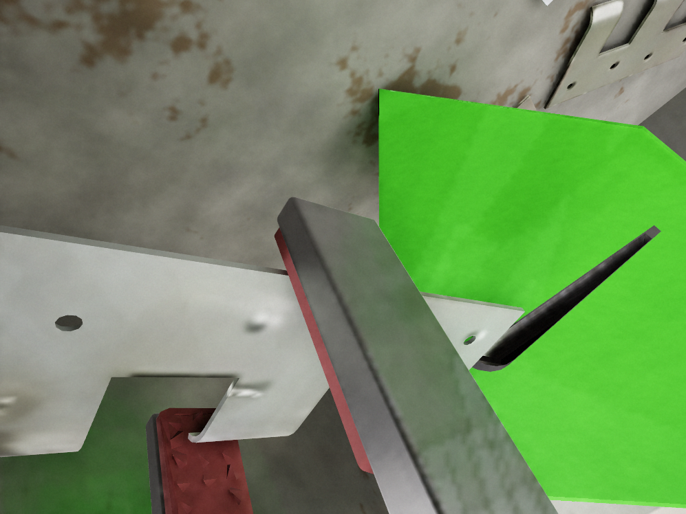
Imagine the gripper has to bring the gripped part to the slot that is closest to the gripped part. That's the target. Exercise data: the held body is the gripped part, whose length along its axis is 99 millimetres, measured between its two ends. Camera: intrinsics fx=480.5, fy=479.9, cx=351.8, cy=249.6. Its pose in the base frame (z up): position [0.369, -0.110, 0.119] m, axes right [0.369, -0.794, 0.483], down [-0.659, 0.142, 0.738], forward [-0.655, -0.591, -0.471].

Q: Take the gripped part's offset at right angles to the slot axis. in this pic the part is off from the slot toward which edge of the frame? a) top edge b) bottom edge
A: b

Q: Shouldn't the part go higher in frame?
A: Yes

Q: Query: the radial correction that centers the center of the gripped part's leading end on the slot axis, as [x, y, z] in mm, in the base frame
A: [26.4, -17.1, -0.5]

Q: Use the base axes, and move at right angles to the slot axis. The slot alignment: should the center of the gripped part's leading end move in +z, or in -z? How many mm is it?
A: -z, 0.5 mm

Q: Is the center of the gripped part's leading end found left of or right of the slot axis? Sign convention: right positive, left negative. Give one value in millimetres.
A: -26.1

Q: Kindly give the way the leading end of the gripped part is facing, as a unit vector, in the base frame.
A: [-0.20, -0.95, 0.23]

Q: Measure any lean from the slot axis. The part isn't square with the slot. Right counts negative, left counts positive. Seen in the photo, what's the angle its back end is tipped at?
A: 24.6°

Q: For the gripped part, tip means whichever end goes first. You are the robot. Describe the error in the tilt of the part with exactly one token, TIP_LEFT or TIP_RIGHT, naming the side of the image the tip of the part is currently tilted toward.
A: TIP_RIGHT

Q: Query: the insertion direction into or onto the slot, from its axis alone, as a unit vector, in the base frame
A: [-0.54, -0.84, 0.00]

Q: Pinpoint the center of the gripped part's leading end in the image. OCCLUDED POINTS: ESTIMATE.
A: (456, 377)

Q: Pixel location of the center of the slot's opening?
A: (563, 308)

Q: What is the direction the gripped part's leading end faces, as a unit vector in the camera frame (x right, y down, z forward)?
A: [0.79, 0.16, 0.59]

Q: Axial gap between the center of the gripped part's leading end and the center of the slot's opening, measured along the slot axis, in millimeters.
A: Hard to tell from nearly end-on: roughly 1 to 16 mm. A look from the side would help.

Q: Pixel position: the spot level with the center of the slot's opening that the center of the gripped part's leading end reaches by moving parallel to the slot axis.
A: (468, 378)
